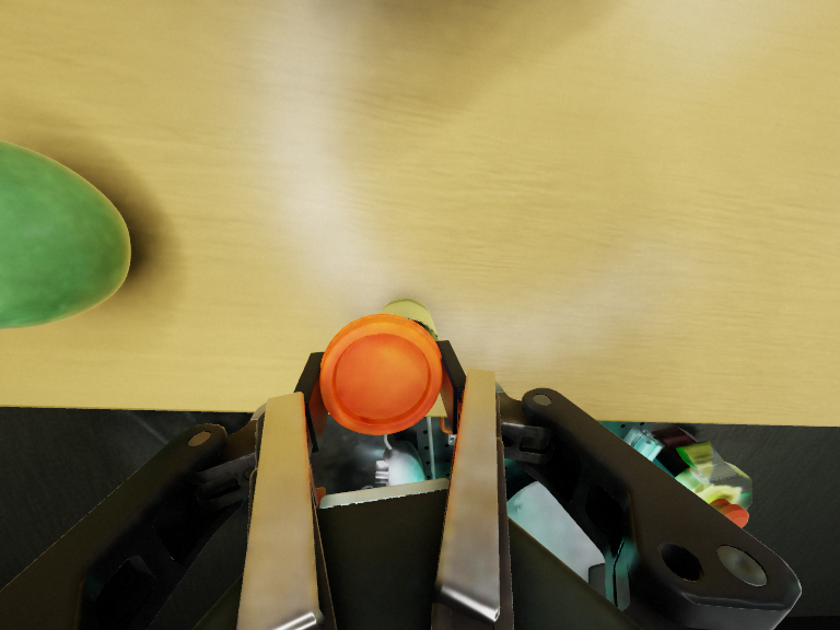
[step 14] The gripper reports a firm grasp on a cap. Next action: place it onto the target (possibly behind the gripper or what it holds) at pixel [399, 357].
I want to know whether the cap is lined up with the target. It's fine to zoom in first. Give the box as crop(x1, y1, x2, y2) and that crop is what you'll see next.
crop(280, 290, 470, 480)
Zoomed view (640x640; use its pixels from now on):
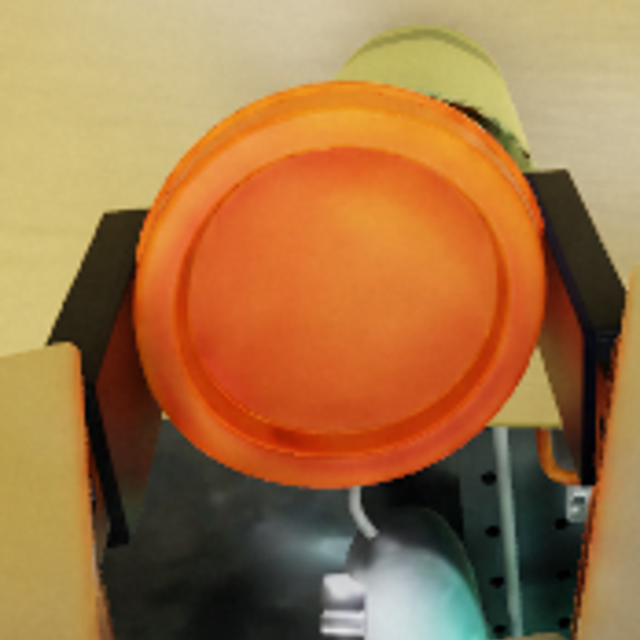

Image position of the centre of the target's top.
(401, 228)

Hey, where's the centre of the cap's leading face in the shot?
(343, 280)

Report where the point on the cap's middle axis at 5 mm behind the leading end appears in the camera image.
(342, 298)

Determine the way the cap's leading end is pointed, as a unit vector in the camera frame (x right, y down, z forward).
[-0.10, -0.26, 0.96]

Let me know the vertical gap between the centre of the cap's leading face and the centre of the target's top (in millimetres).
23.9 mm

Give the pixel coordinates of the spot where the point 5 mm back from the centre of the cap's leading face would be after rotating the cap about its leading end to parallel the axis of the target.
(341, 302)

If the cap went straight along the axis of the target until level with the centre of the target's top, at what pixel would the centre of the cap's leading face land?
(350, 191)

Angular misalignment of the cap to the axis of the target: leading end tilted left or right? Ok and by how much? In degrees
Left, 1.2 degrees

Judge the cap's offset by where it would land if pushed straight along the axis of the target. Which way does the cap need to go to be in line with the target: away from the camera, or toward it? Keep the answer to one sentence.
It needs to go away from the camera.

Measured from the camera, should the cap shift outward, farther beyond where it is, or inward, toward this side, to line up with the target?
Outward

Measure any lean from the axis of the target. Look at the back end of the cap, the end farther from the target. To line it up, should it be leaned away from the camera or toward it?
Away
